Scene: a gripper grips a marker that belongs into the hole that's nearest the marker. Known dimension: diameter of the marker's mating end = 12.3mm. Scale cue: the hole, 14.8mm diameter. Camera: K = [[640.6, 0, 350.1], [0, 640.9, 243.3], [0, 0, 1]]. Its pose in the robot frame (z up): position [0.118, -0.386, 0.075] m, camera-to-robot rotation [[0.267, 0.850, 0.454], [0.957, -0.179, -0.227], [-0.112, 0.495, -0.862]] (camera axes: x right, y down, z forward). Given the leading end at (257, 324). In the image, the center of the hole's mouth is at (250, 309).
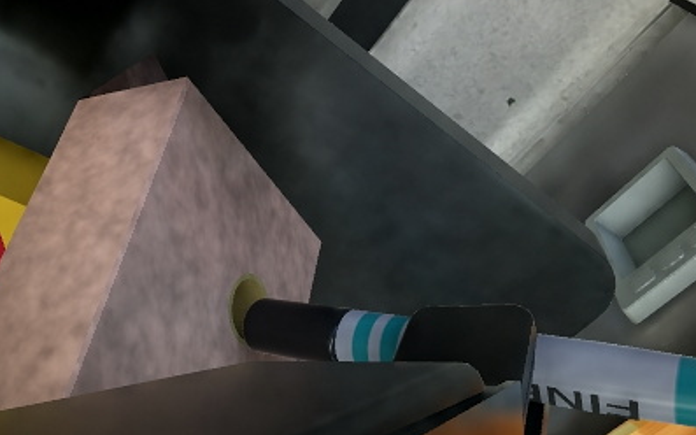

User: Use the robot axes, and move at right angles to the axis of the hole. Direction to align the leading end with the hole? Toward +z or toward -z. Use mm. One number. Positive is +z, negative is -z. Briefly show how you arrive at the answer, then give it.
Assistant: Move toward the bottom of the picture ≈ -3.4 mm, along [0.80, -0.13, 0.58]
Move away from the viewer ≈ 4.6 mm, along [0.60, 0.17, -0.78]
z: -3.4 × 0.58 + 4.6 × -0.78 = -5.6 mm
Final answer: -5.6
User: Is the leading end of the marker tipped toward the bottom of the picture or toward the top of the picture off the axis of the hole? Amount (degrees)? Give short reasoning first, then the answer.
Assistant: Leading end at (257, 324)
50 mm back along its center line: (460, 355)
If it were straight, that would be at (474, 320)
The difference has a component of 33.4 px toward the bottom of the picture
At about 5.31 px/mm, that's 33.4 / 5.31 = 6.3 mm
Its back end leans asin(6.3 / 50) = 7° that way, so its leading end points toward the top of the picture
Final answer: up, 7 degrees
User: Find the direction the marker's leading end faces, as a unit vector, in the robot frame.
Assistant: [0.00, -0.91, -0.41]
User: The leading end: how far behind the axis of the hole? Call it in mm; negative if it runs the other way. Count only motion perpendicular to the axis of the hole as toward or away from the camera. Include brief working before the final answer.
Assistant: Leading end at (257, 324), hole at (250, 309)
Gap along the axis ≈ 5.1 mm
Pushed straight in, it lands at (239, 324)
Its miss has a component of 11.0 px toward the viewer
Scale that way ≈ 2.4 px/mm
Offset = 11.0 / 2.4 = 4.6 mm
Final answer: -4.6
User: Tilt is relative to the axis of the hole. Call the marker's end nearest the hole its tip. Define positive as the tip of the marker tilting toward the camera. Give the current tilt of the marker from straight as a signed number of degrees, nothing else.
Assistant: -9
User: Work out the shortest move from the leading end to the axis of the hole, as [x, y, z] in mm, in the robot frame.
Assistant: [0.0, 1.2, -5.6]
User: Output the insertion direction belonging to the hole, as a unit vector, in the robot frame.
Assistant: [0.00, -0.98, -0.22]
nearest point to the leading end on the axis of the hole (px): (268, 309)
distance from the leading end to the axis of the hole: 5.7 mm
